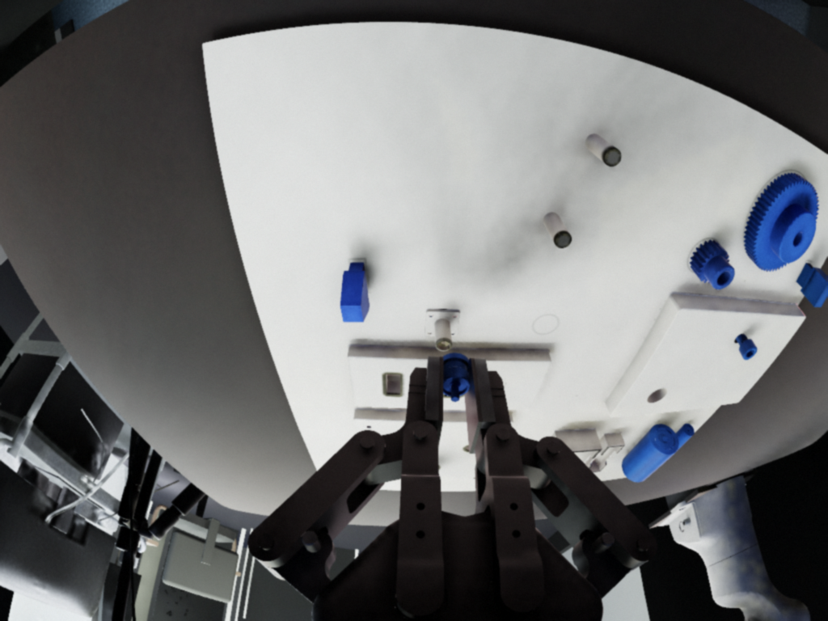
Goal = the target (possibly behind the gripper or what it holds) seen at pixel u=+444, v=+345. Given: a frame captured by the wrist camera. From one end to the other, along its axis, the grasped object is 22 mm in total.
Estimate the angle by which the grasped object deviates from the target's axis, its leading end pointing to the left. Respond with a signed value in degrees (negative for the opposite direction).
-2
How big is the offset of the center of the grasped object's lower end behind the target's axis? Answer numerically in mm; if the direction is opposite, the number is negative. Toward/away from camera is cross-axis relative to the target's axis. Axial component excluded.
-3
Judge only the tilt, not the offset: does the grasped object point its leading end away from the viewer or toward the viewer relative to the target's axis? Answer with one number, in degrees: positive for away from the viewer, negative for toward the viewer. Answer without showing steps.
6
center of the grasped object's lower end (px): (454, 363)
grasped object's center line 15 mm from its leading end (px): (455, 387)
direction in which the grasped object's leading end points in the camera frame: [0.05, -0.59, 0.81]
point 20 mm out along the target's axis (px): (445, 378)
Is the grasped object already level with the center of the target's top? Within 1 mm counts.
no
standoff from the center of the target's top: 14 mm
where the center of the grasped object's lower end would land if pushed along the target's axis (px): (452, 341)
